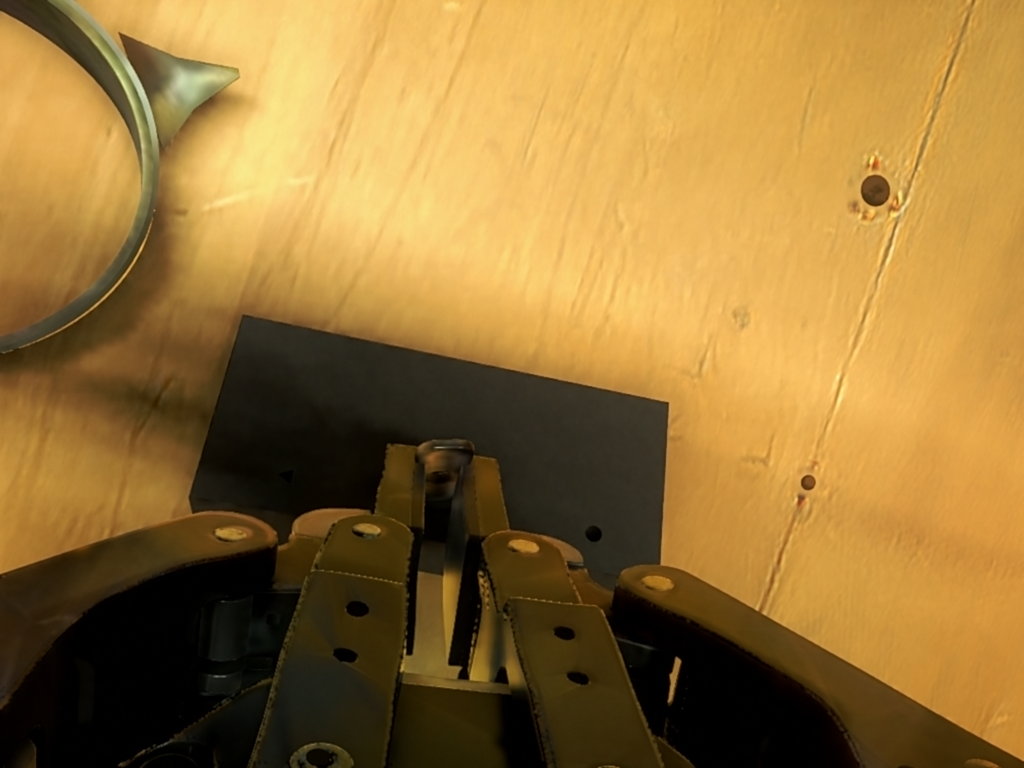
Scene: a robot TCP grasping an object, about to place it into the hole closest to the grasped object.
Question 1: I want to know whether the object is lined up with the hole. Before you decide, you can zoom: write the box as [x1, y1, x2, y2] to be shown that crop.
[380, 390, 530, 540]
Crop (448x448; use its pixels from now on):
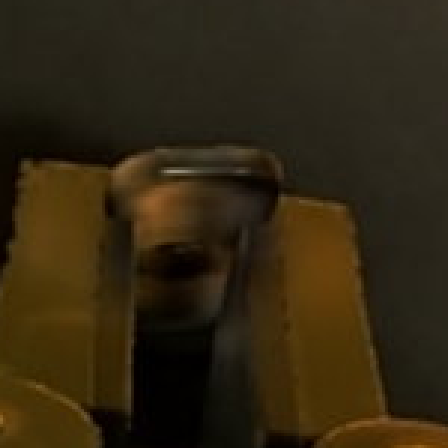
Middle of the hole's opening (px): (189, 344)
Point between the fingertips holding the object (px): (154, 345)
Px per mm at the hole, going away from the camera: 14.5
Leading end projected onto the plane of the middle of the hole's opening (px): (148, 331)
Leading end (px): (152, 320)
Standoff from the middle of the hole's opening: 2 mm
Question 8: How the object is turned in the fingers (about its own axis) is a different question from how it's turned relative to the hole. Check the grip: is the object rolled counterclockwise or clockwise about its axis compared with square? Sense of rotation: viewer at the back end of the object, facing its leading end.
Counterclockwise
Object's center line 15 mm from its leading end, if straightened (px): (183, 232)
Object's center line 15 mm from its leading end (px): (181, 232)
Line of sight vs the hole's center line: 21°
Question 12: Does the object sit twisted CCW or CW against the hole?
It sits twisted 13° CCW.
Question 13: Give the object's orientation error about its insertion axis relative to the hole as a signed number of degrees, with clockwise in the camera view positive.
-13°
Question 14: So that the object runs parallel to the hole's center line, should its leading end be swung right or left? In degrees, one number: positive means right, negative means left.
0
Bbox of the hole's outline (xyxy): [96, 303, 280, 385]
